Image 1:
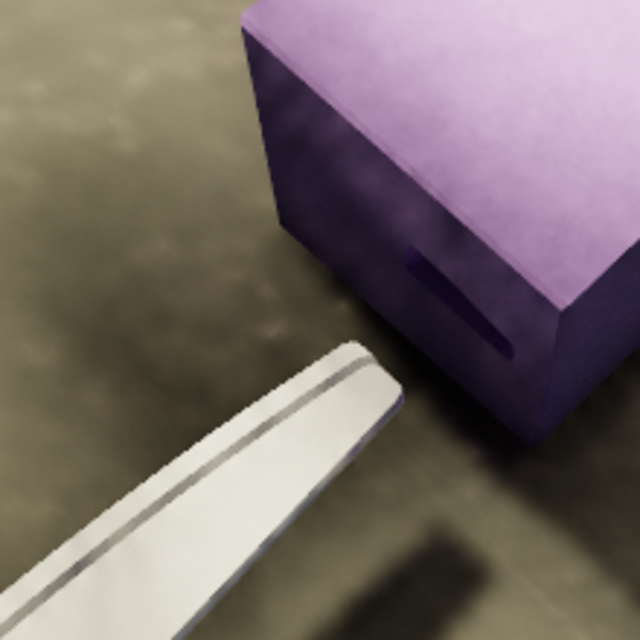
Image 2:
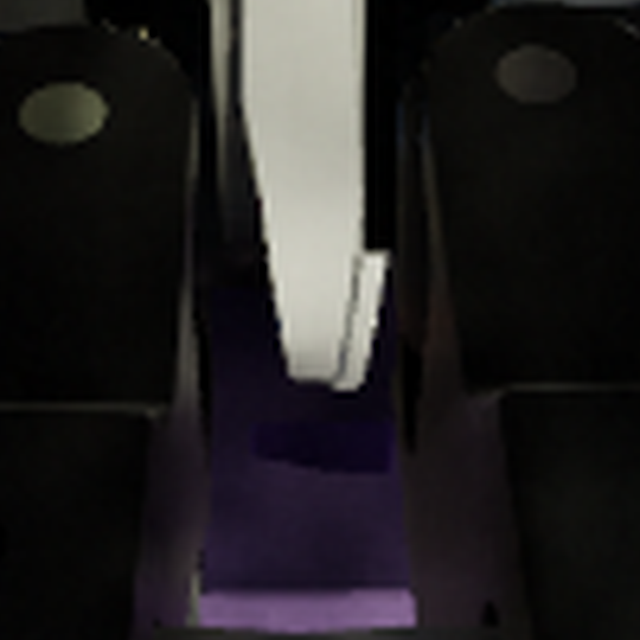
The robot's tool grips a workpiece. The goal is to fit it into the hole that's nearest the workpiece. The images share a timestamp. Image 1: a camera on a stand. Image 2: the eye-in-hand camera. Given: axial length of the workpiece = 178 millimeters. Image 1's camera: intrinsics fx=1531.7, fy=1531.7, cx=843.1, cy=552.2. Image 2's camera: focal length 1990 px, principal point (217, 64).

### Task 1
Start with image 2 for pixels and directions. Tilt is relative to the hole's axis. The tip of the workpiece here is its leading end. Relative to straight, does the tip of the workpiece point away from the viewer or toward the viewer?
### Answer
away
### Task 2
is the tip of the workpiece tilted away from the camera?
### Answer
yes
